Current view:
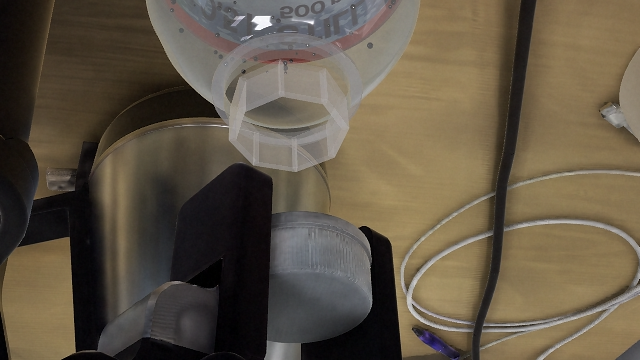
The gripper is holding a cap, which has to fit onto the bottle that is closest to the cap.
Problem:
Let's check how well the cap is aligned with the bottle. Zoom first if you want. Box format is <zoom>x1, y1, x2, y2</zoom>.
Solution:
<zoom>50, 0, 410, 360</zoom>
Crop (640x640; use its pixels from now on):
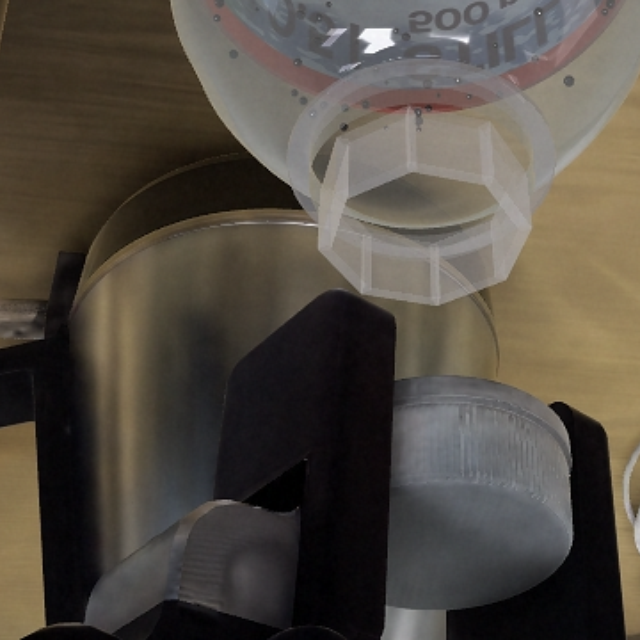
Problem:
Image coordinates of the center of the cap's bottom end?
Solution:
(437, 453)
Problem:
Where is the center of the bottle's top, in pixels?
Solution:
(424, 238)
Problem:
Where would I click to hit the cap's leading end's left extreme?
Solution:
(304, 458)
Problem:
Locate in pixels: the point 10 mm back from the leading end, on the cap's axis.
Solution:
(440, 534)
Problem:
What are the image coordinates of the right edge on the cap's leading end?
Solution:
(569, 448)
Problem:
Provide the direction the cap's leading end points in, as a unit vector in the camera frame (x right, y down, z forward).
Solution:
[-0.05, -0.77, 0.63]
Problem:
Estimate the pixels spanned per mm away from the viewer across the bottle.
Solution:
6.2
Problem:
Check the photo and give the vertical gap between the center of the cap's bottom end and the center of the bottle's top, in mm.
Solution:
19 mm
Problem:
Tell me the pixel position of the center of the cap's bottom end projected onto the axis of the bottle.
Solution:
(429, 378)
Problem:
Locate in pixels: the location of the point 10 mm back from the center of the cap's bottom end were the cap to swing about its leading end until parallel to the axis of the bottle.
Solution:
(440, 535)
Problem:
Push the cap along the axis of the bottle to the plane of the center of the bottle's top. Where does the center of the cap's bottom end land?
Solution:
(432, 318)
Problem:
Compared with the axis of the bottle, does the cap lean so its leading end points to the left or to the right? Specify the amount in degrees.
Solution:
0 degrees
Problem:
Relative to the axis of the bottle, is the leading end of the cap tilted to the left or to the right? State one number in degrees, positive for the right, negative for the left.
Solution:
0
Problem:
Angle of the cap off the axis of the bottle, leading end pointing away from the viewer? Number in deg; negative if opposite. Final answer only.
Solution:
1
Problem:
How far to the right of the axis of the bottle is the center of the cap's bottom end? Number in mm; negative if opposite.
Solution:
1
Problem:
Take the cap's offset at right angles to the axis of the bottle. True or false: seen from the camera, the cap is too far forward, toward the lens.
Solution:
False
